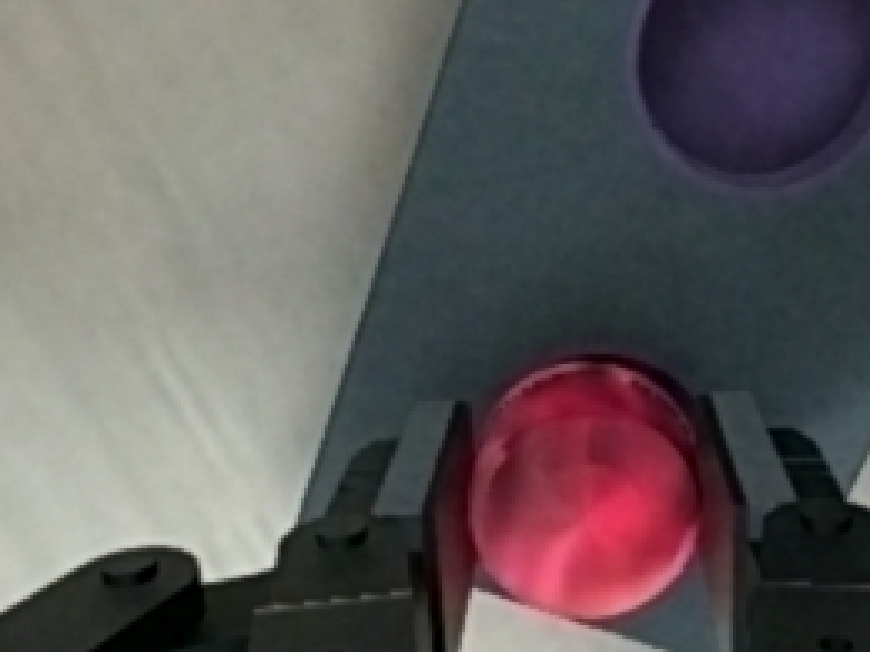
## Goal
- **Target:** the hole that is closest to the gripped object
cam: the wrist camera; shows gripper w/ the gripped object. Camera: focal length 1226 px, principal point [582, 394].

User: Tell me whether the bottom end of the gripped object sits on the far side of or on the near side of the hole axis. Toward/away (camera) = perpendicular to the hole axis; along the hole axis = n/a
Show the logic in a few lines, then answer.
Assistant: Leading end at [585, 466], hole at [600, 463]
Gap along the axis ≈ 7.9 mm
Pushed straight in, it lands at [586, 444]
Its miss has a component of 19.6 px to the near side
Scale that way ≈ 6.42 px/mm
Offset = 19.6 / 6.42 = 3.1 mm
=> Near side
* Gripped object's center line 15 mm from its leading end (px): [585, 514]
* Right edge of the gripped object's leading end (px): [696, 466]
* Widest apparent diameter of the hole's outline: 229 px
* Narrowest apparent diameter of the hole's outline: 211 px
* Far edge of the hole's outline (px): [600, 566]
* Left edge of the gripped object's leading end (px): [475, 466]
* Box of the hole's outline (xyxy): [486, 355, 714, 566]
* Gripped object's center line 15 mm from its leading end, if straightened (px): [585, 514]
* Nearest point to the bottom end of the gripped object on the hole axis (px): [600, 486]
